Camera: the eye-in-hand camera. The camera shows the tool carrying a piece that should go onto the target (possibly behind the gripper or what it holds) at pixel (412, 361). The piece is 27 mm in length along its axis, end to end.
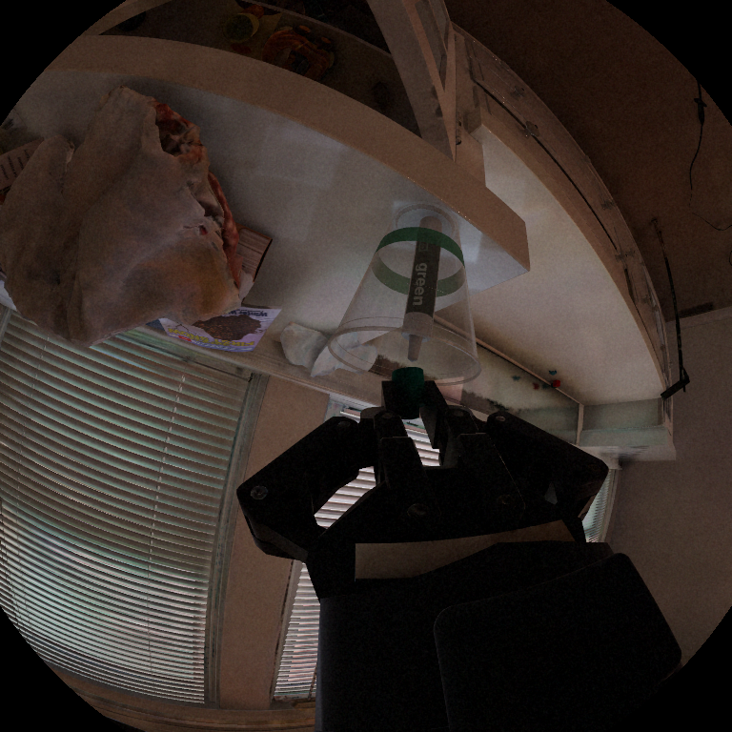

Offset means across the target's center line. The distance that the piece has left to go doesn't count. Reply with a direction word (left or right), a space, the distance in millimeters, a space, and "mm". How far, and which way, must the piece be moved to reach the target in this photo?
right 1.8 mm

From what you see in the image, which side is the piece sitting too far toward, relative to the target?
The left

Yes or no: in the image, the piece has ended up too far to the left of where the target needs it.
Yes

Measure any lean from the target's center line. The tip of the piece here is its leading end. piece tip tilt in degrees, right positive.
-12.6
